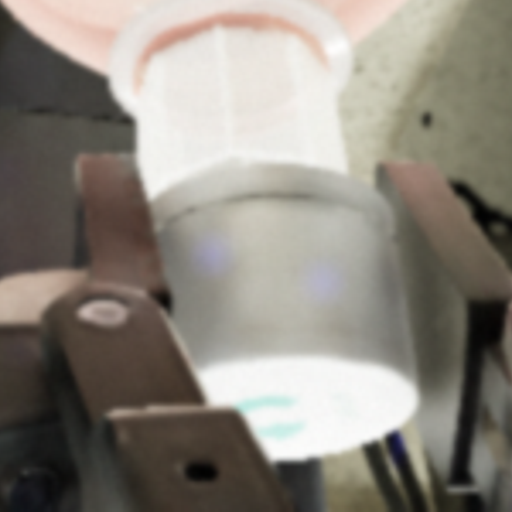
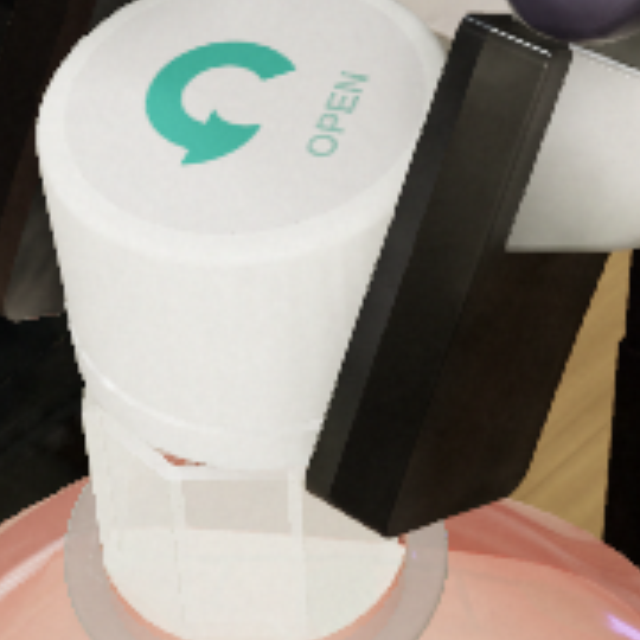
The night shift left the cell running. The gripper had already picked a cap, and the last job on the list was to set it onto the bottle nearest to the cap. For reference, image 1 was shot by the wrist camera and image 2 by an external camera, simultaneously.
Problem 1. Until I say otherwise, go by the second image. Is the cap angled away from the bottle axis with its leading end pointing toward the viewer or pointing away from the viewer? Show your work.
If it were straight, the cap would be seen about 45° from end-on
It's seen about 41° from end-on
Its back end leans 45 - 41 = 4° toward the viewer, so its leading end points away from the viewer
Final answer: Away
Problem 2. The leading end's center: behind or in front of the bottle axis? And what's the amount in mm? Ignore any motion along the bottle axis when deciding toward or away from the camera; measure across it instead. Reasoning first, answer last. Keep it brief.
The second image: leading end at (269, 311), bottle at (239, 363)
The first image: leading end at (260, 227), bottle at (245, 210)
Let g be the gap along the axis, d the offset away from the second image's camera, and s the offset to the right in the second image
s ≈ 2.6 mm
In the second image it looks 3.9 mm out along the axis: 0.69 g + 0.73 d - 0.01 s = 3.9
In the first image it looks 2.2 mm out along the axis: 0.84 g - 0.47 d - 0.28 s = 2.2
Solving: g = 4.2 mm, d = 1.4 mm
Final answer: Behind, 1.4 mm
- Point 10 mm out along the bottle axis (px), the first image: (254, 281)
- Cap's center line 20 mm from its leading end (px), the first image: (279, 388)
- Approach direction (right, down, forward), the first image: [-0.01, -0.72, 0.69]
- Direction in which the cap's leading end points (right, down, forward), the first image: [-0.01, -0.77, 0.64]
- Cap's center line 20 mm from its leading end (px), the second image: (247, 130)
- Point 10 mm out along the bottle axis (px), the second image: (232, 274)
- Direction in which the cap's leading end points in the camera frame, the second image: [0.20, 0.63, 0.75]
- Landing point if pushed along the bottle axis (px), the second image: (271, 349)
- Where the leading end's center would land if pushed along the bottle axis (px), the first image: (257, 198)
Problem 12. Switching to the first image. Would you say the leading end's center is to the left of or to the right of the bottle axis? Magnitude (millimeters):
Right, 1.6 mm
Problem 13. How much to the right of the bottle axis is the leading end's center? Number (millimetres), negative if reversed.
1.6
